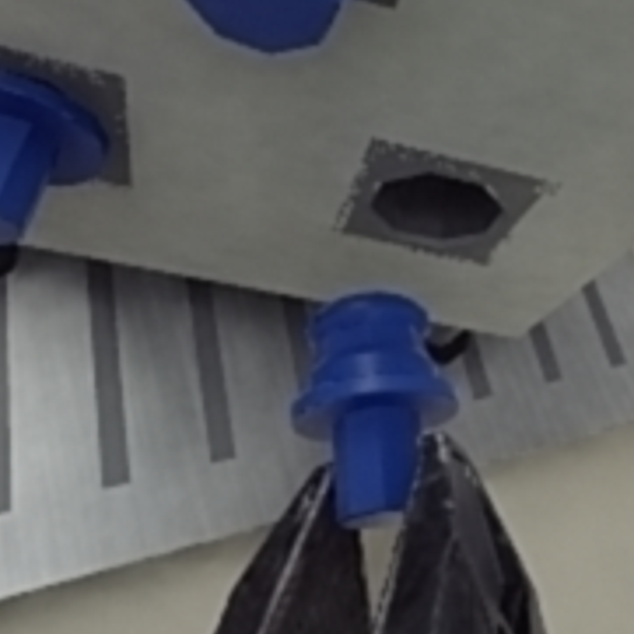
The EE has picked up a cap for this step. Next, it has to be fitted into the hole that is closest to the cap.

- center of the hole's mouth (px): (435, 212)
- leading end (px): (368, 313)
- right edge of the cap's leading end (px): (425, 308)
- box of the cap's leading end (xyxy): [309, 287, 425, 336]
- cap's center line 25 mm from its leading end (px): (382, 494)
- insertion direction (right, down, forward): [0.07, -0.84, 0.54]
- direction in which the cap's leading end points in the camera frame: [-0.13, -0.82, 0.55]
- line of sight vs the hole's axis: 60°
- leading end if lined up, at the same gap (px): (428, 298)
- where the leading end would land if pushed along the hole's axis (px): (379, 231)

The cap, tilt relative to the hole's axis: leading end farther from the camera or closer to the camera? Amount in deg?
farther, 2°

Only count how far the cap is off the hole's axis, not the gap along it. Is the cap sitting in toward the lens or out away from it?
out
